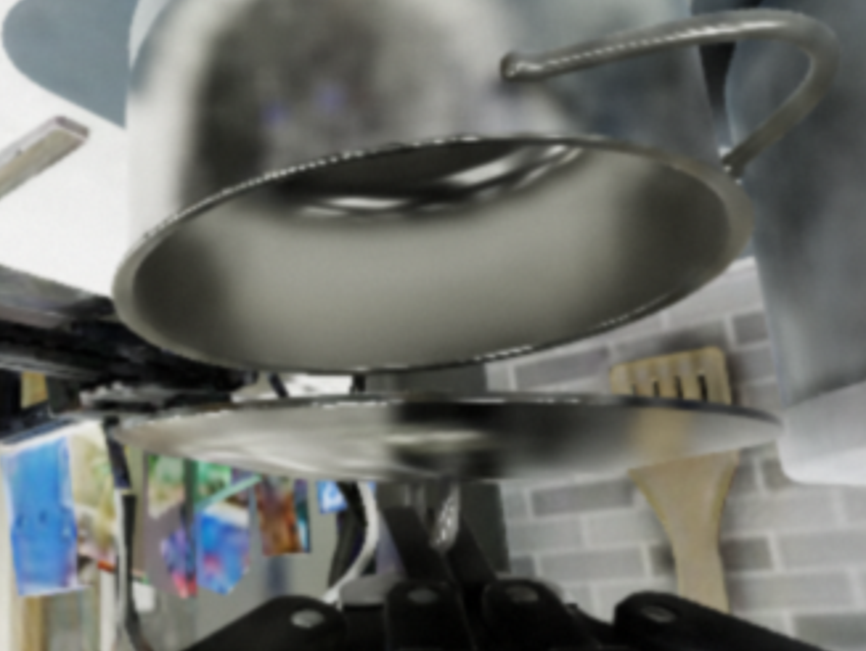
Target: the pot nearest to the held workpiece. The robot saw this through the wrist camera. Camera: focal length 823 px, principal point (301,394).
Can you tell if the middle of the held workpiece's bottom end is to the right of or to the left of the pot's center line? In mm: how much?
Left, 1 mm

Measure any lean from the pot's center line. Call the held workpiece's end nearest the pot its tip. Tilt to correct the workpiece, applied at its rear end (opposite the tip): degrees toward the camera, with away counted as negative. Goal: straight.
4.2°

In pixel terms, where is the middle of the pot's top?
(418,299)

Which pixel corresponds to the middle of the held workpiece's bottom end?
(428,438)

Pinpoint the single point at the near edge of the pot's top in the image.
(403,144)

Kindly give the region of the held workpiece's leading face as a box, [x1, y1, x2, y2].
[113, 389, 782, 460]

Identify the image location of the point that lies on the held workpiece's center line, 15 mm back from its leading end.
(430,516)

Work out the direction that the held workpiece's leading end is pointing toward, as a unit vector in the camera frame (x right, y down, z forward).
[0.01, -0.99, 0.15]

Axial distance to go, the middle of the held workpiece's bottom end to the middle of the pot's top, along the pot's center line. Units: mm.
28 mm

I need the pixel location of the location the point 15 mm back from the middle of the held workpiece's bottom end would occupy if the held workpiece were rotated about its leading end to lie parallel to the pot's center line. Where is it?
(436,515)

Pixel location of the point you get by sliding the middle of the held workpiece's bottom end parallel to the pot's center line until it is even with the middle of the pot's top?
(414,300)

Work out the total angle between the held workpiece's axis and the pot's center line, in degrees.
6.4°
